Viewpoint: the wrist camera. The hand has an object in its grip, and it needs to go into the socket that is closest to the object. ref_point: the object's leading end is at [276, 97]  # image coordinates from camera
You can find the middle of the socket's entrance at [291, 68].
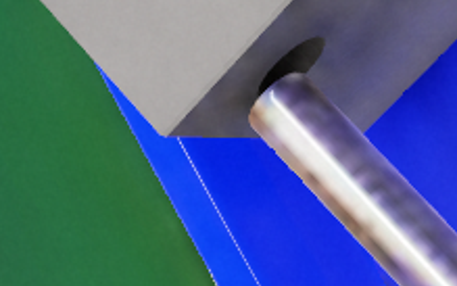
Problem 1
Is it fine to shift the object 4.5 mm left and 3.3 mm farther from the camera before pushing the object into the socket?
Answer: No. That move goes the wrong way. Tilt the object's rear end 2.3° farther from the camera, pivoting on its leading end. Move the object 4.5 mm right and 3.3 mm farther from the camera. Then slide it straight in.
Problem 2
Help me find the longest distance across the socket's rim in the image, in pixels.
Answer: 86 px
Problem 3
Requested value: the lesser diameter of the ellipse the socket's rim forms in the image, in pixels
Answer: 28 px
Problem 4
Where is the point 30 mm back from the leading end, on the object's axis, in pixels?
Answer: [419, 249]
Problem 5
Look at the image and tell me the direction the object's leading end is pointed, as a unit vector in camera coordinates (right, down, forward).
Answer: [-0.68, -0.72, 0.11]
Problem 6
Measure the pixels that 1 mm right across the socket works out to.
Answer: 6.9
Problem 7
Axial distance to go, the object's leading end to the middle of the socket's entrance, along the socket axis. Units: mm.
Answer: 2.7 mm
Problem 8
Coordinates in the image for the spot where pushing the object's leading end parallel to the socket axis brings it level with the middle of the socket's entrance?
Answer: [263, 83]
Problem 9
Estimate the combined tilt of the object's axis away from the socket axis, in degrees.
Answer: 2.6°
